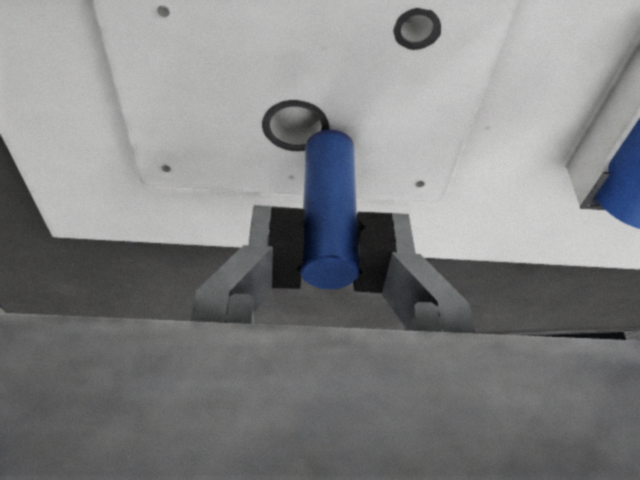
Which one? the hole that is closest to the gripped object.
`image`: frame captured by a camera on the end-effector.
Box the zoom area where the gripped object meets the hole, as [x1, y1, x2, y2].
[170, 40, 440, 310]
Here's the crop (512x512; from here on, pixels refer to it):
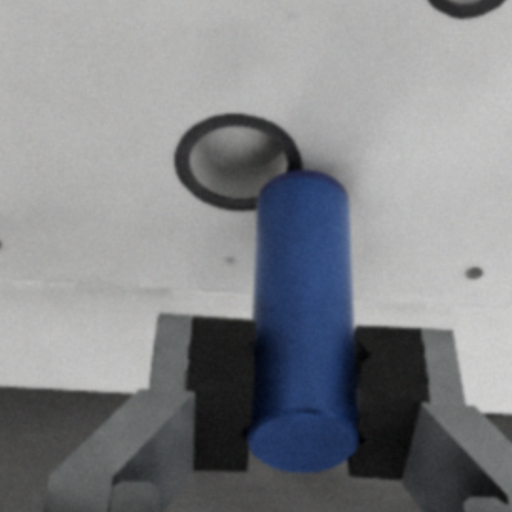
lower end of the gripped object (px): [303, 203]
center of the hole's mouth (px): [238, 164]
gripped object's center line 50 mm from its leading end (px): [303, 441]
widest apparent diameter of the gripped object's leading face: 93 px
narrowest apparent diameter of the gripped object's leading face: 69 px
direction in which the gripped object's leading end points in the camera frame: [0.01, -0.79, 0.62]
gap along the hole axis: 3.0 mm
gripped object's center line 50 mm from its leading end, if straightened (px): [301, 445]
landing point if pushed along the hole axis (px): [303, 191]
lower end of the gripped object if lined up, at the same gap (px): [237, 176]
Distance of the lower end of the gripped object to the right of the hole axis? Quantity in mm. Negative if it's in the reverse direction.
11.3
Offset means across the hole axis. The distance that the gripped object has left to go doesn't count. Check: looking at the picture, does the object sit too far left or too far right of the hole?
Too far right
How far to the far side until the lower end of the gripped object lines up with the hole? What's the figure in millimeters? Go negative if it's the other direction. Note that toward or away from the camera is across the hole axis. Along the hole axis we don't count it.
-5.5
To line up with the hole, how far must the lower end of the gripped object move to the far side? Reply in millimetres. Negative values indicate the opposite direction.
-5.5
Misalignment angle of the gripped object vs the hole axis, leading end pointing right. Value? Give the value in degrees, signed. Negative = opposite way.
0
